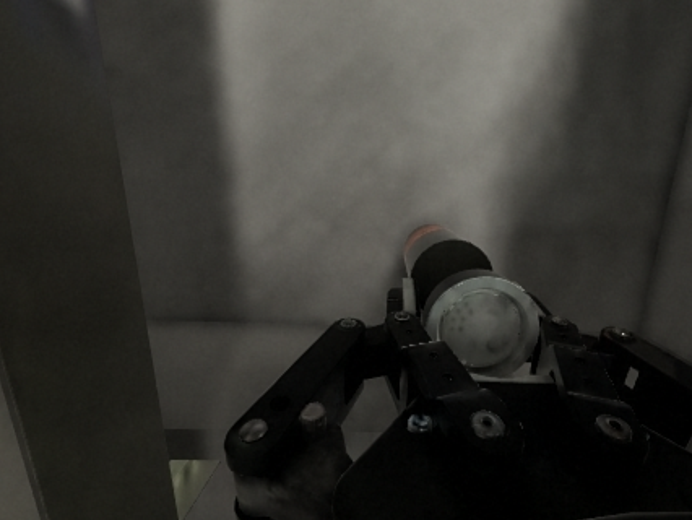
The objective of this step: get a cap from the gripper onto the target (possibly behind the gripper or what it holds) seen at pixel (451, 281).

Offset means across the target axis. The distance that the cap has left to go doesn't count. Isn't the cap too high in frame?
No

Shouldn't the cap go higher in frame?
Yes

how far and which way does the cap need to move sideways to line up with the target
3 mm left

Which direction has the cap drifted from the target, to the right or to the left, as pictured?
It has drifted to the right.
